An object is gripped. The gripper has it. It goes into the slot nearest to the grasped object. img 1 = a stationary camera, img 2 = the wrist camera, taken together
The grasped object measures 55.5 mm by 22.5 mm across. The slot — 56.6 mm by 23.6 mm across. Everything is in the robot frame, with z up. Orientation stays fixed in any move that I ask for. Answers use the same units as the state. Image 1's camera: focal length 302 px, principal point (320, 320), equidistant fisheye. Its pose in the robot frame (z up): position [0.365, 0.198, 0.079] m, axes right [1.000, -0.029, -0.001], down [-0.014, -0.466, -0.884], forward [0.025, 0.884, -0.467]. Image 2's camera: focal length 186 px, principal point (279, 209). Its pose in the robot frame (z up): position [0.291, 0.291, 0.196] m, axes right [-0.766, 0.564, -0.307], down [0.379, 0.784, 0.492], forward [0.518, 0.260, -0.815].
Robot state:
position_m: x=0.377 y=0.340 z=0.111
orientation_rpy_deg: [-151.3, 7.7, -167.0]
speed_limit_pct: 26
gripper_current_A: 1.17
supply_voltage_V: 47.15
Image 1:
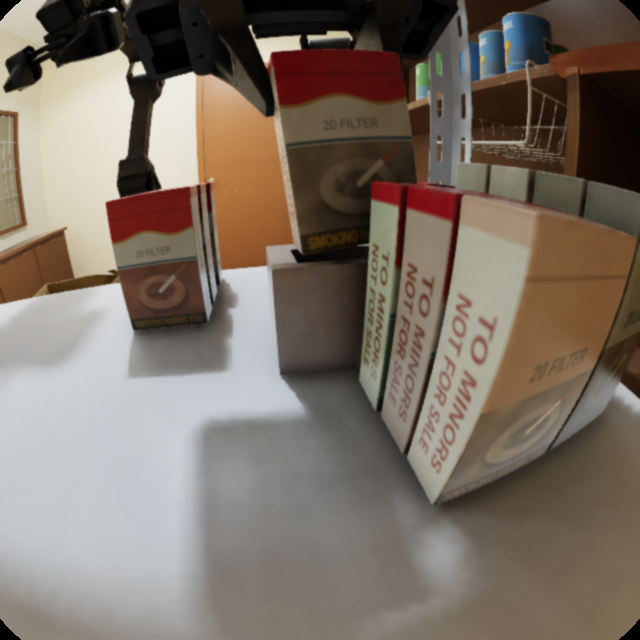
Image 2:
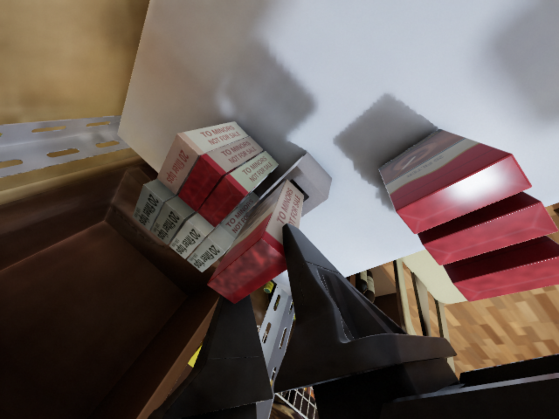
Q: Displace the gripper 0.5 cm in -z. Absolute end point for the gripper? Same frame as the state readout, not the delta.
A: x=0.377 y=0.340 z=0.106
